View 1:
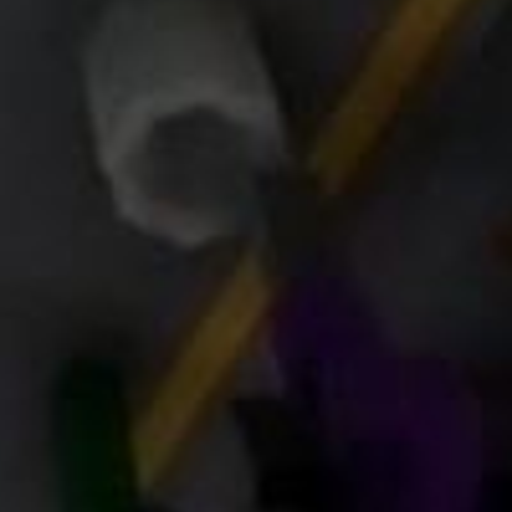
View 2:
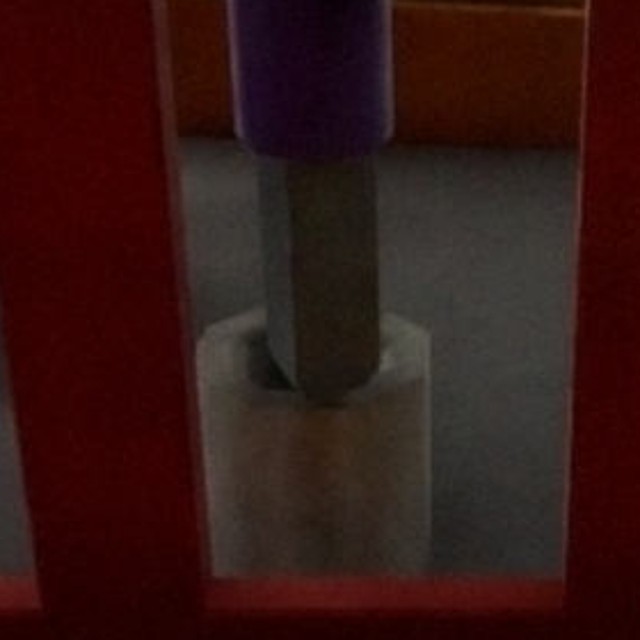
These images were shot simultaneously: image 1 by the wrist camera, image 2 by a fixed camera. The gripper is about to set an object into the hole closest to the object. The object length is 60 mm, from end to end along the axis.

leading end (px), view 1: (279, 186)
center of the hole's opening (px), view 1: (198, 163)
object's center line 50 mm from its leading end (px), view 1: (379, 511)
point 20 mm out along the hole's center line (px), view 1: (225, 271)
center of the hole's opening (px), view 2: (312, 349)
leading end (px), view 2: (325, 382)
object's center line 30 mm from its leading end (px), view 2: (312, 70)
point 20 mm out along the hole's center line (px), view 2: (304, 159)
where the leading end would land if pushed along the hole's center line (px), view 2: (326, 398)
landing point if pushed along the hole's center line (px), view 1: (276, 177)

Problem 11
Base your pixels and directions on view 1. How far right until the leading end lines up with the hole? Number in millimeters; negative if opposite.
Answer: -8.5

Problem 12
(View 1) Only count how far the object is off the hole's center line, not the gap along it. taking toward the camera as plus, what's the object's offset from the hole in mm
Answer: -4.6 mm

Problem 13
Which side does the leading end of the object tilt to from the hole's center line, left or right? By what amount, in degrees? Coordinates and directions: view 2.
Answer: 0 degrees

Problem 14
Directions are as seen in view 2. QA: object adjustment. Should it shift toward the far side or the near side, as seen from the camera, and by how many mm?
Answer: Far side, 9.6 mm
